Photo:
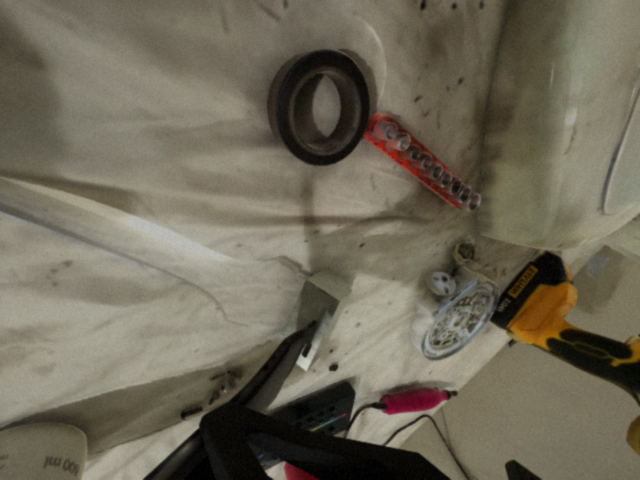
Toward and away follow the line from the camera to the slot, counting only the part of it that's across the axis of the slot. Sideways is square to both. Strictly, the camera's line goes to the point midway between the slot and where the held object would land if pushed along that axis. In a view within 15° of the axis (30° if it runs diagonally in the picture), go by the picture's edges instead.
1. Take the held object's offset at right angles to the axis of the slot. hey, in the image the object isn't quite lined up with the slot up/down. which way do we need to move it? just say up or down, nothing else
up
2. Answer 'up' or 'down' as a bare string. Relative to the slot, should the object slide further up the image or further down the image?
up
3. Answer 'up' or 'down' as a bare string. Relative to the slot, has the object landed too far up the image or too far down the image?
down
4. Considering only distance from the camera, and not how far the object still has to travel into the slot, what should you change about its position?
Move it closer to the camera
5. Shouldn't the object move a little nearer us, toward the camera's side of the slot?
Yes
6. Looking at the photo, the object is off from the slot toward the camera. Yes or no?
No
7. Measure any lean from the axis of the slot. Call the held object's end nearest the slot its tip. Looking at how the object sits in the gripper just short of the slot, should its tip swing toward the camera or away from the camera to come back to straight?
Its tip should swing 11° toward the camera.
